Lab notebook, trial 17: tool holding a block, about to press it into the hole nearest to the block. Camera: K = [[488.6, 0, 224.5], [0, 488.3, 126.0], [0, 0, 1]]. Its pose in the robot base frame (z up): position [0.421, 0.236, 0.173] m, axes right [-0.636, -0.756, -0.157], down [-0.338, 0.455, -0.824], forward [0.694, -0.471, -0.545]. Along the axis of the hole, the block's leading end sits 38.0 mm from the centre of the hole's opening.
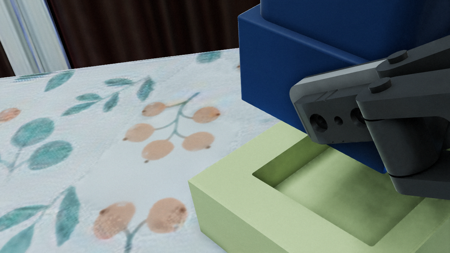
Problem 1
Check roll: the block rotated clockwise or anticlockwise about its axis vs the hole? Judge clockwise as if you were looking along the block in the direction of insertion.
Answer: Anticlockwise

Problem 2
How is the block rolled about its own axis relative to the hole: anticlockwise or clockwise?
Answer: Anticlockwise

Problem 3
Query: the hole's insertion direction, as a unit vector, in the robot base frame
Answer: [0.00, 0.00, -1.00]

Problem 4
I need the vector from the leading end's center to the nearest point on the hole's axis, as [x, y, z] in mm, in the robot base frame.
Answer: [0.5, -0.3, 0.0]

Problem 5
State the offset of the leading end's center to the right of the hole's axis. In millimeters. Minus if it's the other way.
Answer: 0.2

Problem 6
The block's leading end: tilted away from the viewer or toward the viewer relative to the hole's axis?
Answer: Away

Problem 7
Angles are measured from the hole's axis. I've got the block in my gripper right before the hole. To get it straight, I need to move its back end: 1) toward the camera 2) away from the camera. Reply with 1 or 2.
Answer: 2

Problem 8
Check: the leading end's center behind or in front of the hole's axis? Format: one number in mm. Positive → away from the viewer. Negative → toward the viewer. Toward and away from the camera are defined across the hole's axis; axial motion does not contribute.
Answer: -0.6

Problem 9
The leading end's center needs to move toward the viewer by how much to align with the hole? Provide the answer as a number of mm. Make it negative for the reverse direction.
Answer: -0.6
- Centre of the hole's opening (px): [354, 167]
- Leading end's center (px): [354, 92]
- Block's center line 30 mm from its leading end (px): [363, 23]
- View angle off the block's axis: 54°
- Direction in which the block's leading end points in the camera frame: [0.06, 0.76, 0.64]
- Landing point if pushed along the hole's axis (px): [355, 168]
